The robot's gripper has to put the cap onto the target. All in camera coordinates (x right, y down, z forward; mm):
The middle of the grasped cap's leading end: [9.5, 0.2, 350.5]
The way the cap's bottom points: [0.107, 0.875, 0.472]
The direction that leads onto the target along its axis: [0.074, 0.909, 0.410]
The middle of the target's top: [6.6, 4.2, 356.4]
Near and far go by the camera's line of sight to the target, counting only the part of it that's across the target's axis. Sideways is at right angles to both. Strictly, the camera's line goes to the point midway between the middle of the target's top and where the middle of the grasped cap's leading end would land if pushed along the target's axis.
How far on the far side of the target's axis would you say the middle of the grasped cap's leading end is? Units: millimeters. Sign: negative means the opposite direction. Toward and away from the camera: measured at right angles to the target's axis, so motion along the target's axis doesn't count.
-3.8
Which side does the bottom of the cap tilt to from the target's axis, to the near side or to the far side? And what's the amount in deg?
4 deg to the far side
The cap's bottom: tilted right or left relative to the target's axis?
right
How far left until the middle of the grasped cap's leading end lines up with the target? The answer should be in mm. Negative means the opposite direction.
3.3
